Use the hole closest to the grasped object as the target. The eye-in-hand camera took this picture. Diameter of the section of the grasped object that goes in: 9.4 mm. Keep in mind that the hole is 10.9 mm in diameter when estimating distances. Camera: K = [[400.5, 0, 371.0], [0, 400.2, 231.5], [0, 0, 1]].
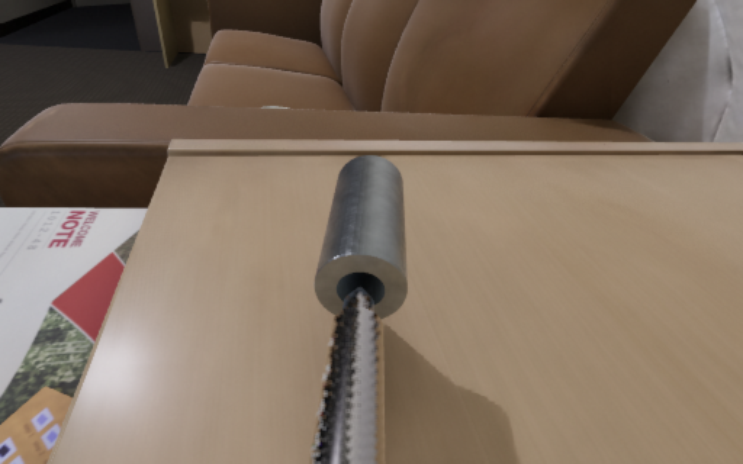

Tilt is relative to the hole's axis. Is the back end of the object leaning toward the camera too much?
Yes
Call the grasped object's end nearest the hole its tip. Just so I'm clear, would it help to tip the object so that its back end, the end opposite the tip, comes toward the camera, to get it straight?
No
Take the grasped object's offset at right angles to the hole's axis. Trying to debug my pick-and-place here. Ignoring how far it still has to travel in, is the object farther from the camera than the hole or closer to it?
Closer
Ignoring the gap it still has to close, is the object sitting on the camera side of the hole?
Yes
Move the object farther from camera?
Yes
